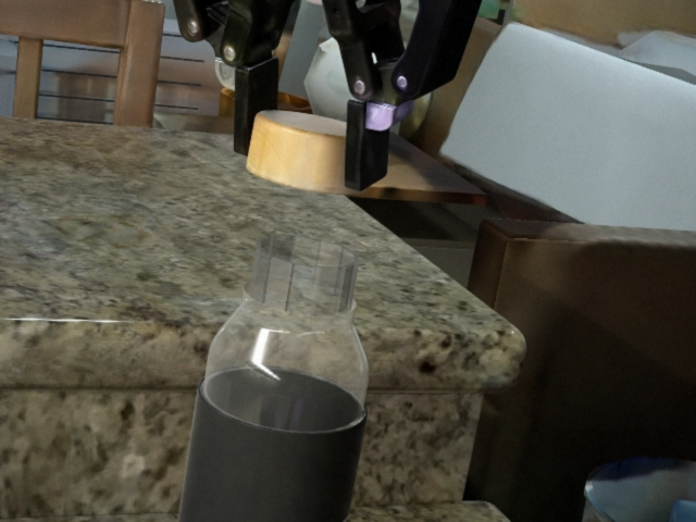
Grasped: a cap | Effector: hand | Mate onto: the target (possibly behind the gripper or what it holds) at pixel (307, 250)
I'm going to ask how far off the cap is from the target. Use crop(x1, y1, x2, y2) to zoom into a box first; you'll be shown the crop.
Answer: crop(170, 50, 430, 310)
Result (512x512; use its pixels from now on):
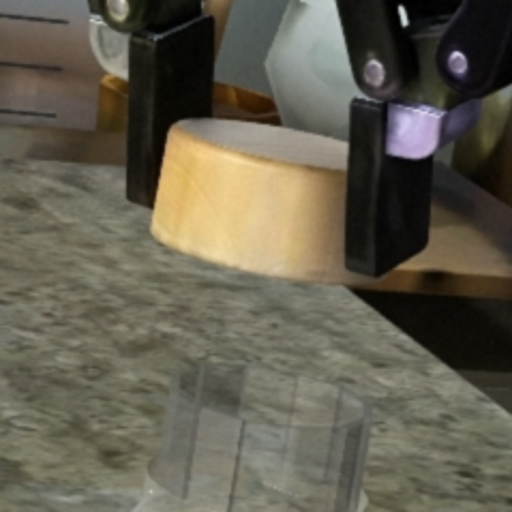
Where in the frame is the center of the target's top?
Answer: x=272, y=395
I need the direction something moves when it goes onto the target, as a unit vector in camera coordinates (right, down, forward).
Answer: [-0.17, 0.95, 0.28]
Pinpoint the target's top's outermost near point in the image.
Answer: x=267, y=425
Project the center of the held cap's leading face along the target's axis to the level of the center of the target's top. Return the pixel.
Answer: x=247, y=382
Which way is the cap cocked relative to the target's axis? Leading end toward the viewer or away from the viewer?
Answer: toward
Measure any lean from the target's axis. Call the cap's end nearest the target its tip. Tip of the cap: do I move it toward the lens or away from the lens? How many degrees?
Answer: Away from the lens, 2.9°
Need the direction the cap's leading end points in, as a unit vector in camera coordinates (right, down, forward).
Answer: [-0.19, 0.95, 0.23]
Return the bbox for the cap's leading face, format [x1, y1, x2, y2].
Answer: [149, 223, 386, 287]
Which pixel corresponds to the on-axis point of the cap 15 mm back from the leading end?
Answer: x=282, y=183
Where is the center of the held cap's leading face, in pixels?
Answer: x=268, y=254
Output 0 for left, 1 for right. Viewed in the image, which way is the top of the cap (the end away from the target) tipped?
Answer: 1
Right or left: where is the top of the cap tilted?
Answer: right
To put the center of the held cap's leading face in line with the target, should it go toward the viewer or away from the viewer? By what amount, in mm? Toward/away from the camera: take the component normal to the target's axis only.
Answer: 6.6 mm toward
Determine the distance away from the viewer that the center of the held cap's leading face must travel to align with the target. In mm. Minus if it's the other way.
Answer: -6.6
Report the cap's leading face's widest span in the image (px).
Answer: 241
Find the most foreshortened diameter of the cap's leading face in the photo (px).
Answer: 44
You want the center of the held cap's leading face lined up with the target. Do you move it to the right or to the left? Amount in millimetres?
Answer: 5.4 mm right
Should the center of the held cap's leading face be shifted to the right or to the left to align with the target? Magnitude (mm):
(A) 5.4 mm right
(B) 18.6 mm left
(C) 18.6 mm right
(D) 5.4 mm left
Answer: A
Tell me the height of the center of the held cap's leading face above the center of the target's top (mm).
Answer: 27.7
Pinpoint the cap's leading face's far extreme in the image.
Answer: x=272, y=233
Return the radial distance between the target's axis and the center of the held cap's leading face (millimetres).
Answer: 8.5
